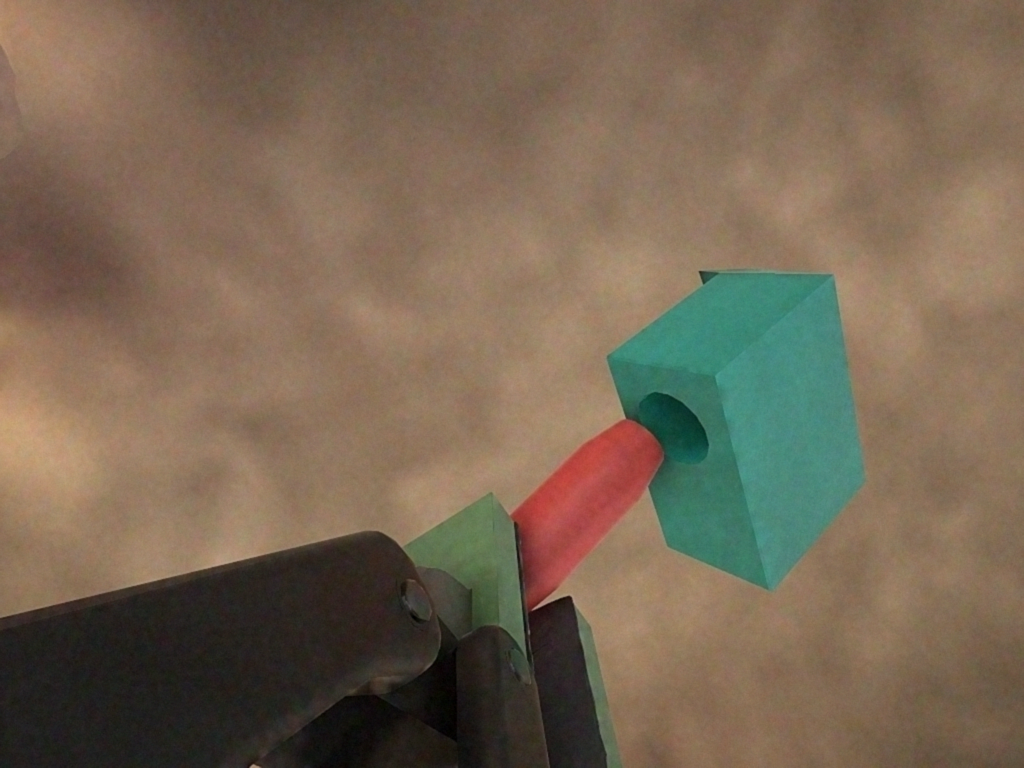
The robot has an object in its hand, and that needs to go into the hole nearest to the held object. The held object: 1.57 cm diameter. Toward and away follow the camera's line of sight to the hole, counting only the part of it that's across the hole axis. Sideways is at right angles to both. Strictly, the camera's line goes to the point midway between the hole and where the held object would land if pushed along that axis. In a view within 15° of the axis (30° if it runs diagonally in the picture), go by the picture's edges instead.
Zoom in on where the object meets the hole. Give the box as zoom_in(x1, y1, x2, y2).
zoom_in(500, 310, 790, 600)
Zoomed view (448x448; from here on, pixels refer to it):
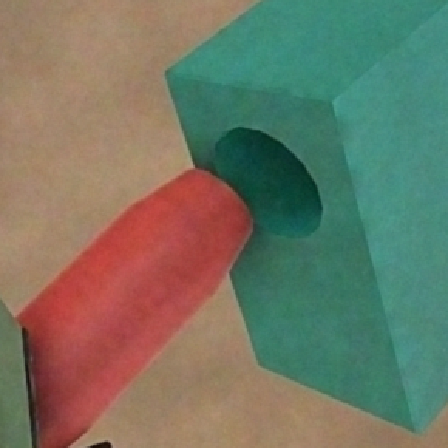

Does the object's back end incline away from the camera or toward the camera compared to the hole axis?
Away

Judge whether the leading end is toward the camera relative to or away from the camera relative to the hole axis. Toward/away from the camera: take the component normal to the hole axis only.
Away

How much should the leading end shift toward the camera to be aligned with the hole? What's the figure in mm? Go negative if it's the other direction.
8.0

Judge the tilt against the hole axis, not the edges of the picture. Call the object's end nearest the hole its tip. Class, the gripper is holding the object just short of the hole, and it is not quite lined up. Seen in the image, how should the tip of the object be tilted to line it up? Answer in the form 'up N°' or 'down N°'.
down 4.7°

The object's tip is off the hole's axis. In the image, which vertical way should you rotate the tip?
Down
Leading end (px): [217, 202]
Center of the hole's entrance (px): [266, 183]
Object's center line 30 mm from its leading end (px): [64, 359]
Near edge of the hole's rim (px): [297, 157]
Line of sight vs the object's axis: 64.0 degrees
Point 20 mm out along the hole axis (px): [162, 274]
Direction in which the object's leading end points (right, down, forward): [0.70, -0.62, 0.37]
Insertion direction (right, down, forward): [0.73, -0.51, 0.46]
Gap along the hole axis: 2.3 mm
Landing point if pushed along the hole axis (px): [227, 193]
